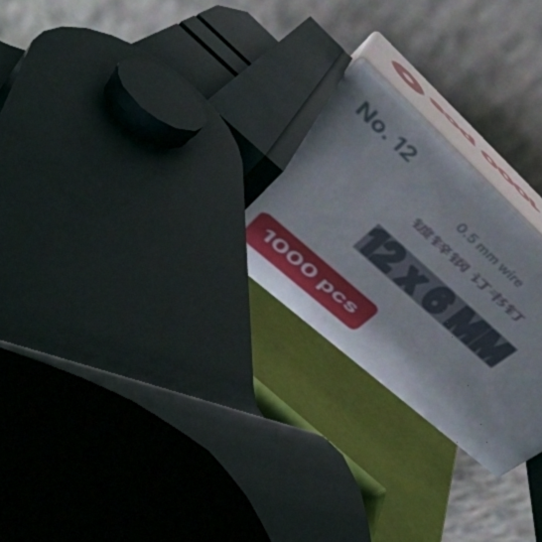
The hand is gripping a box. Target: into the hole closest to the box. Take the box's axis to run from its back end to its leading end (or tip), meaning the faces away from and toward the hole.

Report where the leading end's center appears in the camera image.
(365, 332)
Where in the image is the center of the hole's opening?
(244, 431)
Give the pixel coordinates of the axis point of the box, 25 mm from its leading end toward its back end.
(499, 226)
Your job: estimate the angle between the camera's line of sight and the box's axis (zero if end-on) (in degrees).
59 deg
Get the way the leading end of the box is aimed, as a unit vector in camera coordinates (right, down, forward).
[-0.70, 0.61, 0.38]
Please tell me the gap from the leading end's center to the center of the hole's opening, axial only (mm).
31.4 mm
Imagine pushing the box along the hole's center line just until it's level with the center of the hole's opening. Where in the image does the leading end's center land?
(241, 420)
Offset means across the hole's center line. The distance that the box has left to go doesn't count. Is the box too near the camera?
No
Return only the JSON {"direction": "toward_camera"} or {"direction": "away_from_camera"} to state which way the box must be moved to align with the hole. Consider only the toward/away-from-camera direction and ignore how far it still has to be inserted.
{"direction": "toward_camera"}
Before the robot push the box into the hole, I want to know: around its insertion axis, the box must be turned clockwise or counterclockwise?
Clockwise
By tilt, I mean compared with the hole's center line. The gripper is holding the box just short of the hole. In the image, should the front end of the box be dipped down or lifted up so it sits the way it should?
up
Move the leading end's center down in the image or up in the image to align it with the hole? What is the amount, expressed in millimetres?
down, 1.7 mm
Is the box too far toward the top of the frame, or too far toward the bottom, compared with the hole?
Too far toward the top
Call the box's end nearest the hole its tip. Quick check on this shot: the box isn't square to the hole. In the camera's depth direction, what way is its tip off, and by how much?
Toward the camera, 6°
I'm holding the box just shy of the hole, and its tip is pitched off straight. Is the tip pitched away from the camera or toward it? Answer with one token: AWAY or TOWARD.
TOWARD
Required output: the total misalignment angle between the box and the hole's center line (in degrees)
7 deg
